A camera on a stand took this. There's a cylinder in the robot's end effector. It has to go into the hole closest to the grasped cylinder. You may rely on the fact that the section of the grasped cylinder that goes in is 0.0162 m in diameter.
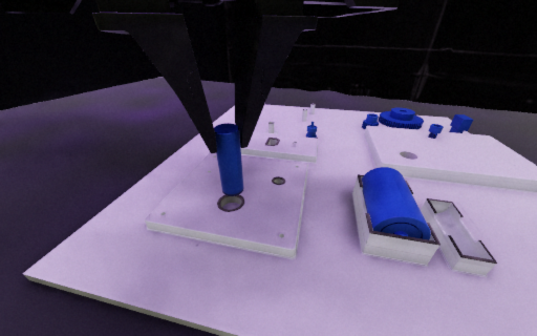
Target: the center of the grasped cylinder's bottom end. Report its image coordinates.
[233, 189]
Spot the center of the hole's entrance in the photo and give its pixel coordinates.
[231, 202]
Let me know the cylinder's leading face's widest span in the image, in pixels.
22 px
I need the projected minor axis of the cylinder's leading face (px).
14 px
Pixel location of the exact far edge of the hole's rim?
[230, 195]
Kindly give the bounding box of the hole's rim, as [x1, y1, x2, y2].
[220, 195, 241, 209]
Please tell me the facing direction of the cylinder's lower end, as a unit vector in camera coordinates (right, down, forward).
[0.00, 0.82, 0.57]
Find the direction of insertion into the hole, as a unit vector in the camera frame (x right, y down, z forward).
[0.00, 0.85, 0.53]
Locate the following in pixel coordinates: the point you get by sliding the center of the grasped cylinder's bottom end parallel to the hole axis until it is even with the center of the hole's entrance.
[234, 204]
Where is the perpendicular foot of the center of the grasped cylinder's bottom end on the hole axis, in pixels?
[229, 186]
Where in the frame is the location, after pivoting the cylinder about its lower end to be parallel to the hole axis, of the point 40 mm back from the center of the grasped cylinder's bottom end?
[228, 140]
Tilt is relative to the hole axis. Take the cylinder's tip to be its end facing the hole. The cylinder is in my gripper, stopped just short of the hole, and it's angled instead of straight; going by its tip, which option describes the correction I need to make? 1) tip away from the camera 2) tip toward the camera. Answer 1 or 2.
2
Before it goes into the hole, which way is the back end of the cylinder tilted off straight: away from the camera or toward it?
The back end is tilted 2.6° toward the camera.
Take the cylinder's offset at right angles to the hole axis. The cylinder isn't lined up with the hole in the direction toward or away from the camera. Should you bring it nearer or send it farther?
Farther
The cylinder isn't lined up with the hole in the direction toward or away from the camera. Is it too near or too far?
Too near
